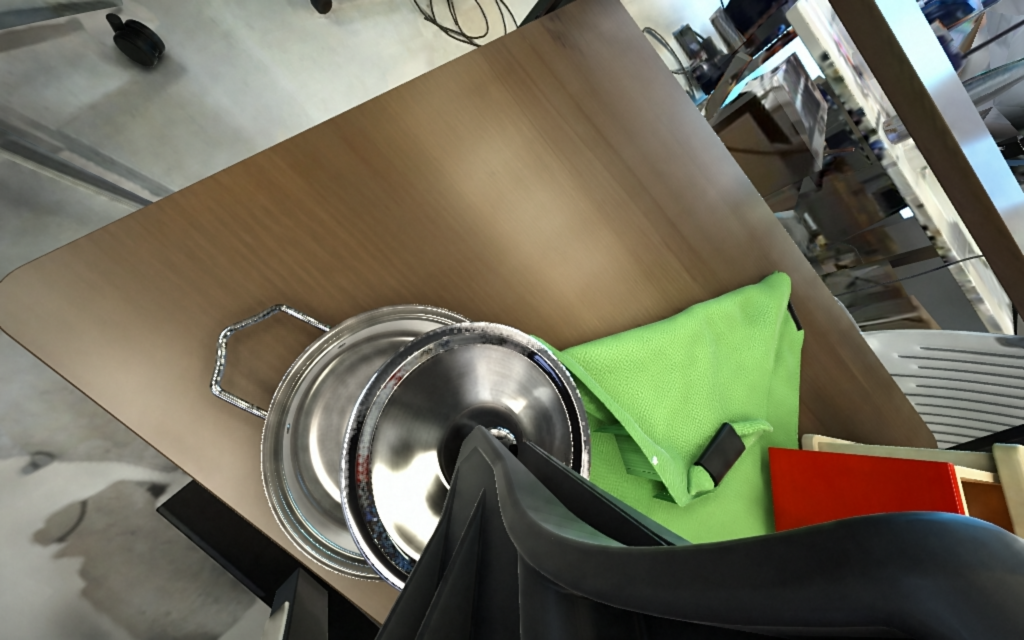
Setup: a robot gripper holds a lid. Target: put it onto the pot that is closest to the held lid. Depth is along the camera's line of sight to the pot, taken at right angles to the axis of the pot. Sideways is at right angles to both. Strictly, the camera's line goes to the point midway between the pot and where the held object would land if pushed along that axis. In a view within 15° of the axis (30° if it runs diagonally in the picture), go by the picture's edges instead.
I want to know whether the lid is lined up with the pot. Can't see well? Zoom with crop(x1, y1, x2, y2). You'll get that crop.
crop(170, 40, 770, 640)
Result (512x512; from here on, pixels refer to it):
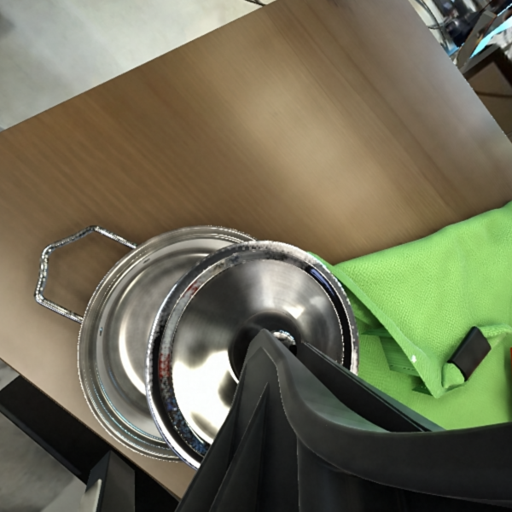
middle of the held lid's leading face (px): (267, 349)
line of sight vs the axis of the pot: 13 degrees
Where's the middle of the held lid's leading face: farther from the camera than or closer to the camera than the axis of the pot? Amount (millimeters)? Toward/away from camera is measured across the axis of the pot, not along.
23.7 mm farther
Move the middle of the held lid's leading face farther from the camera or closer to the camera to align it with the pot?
closer
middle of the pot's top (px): (211, 332)
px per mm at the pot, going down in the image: 2.4
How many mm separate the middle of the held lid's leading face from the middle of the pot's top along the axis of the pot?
Can't tell exactly when looking along the axis: roughly 3 to 19 mm. A side view would help.
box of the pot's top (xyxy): [77, 225, 308, 462]
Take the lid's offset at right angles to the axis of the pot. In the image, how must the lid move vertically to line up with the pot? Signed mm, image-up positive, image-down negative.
+1.1 mm
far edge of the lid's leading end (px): (355, 371)
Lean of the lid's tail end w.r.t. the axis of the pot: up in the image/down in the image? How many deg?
0 degrees
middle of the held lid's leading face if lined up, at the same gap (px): (217, 333)
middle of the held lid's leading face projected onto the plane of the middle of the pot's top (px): (259, 347)
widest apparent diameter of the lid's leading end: 243 px
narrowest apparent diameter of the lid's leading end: 208 px
